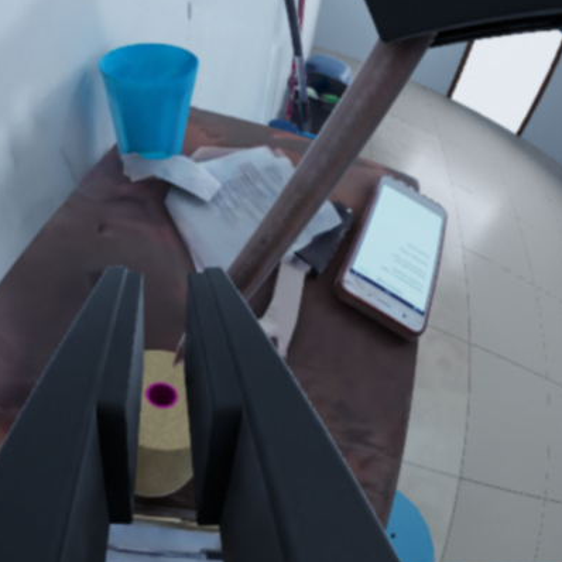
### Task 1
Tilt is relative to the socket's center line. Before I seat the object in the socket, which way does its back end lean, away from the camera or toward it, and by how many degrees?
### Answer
Toward the camera, by 6.8 degrees.
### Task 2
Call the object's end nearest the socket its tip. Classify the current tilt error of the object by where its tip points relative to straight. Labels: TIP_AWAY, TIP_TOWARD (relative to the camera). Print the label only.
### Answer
TIP_AWAY
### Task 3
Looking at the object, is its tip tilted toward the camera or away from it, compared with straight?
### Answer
away
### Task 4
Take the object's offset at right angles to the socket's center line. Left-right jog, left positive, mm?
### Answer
1.6 mm
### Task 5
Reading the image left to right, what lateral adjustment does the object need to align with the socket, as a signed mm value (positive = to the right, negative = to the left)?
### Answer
-1.6 mm
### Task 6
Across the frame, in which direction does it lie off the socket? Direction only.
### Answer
right
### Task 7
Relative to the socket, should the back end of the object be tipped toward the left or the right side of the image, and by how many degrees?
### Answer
Toward the left side, 15.6 degrees
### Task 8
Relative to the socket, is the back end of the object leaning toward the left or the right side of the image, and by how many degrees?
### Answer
Toward the right side, 15.6 degrees
